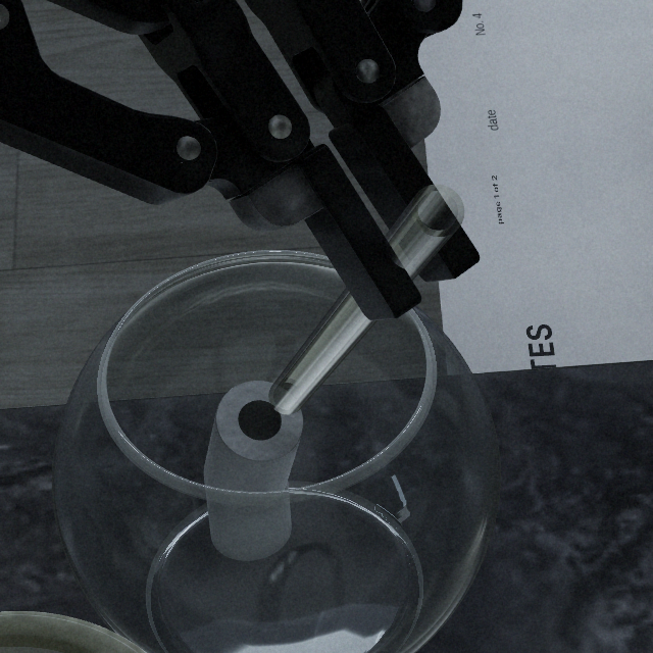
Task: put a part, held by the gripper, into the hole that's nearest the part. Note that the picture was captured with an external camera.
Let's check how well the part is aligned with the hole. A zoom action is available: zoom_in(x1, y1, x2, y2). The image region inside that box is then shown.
zoom_in(170, 280, 350, 460)
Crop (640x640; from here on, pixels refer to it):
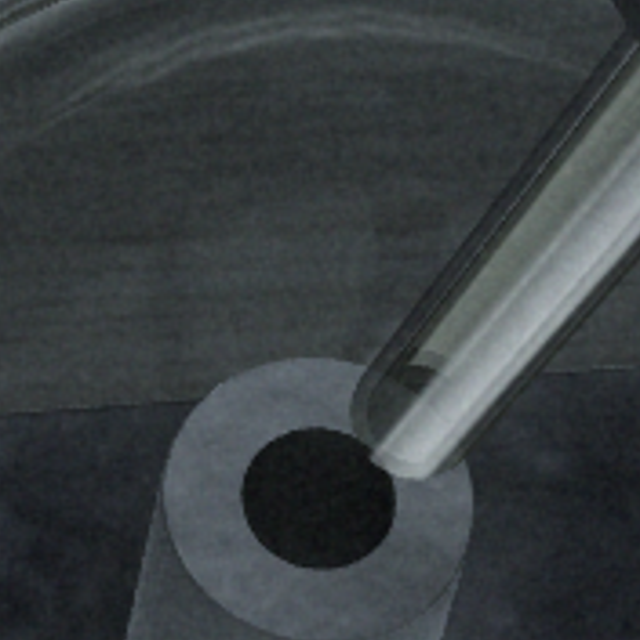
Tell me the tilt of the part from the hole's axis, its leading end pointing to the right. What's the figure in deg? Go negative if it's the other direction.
-5
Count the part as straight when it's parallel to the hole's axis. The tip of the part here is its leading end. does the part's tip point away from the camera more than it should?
yes
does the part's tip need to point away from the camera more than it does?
no
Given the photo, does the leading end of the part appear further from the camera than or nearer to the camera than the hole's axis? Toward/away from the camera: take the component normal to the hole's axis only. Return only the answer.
further
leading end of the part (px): (415, 414)
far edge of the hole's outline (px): (337, 430)
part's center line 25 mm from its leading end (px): (461, 358)
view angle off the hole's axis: 24°
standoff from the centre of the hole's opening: 9 mm
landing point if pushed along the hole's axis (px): (402, 459)
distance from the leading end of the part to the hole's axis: 7 mm
